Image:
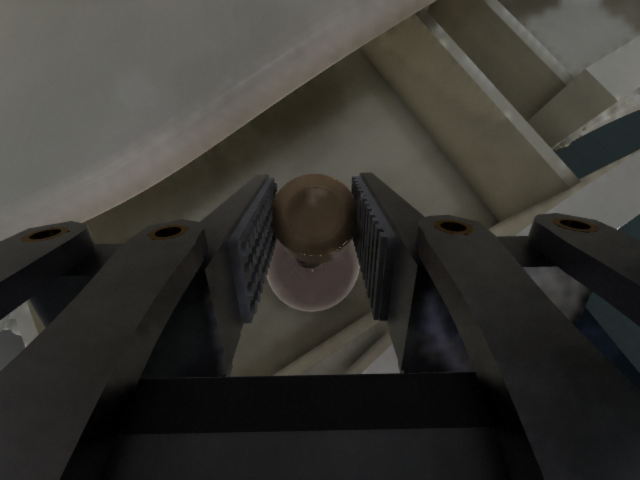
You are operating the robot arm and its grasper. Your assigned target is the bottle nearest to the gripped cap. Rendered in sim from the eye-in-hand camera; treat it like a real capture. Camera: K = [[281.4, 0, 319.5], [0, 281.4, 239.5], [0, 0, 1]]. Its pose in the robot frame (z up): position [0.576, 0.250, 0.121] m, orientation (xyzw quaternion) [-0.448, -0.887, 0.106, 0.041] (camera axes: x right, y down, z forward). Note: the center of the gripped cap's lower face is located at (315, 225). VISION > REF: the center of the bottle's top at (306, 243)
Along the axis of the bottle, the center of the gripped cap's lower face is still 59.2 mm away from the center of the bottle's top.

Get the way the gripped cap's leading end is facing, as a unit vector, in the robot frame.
[0.02, -0.01, -1.00]

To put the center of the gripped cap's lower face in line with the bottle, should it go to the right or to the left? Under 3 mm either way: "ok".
left

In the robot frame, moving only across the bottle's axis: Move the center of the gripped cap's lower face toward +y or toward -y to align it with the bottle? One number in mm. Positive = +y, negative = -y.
-9.3

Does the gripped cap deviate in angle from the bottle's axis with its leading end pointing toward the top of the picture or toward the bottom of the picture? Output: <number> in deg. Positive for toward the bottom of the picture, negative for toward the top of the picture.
1

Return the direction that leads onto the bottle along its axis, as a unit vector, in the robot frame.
[0.00, 0.00, -1.00]

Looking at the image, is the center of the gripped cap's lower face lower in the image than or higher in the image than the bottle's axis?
lower

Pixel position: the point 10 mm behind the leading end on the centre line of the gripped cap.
(314, 217)

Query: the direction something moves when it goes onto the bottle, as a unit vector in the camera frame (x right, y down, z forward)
[0.02, 0.23, 0.97]

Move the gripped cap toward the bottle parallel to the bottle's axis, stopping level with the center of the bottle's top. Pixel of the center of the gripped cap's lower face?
(319, 253)

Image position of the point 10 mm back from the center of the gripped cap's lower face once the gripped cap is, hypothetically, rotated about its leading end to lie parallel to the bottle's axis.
(314, 217)
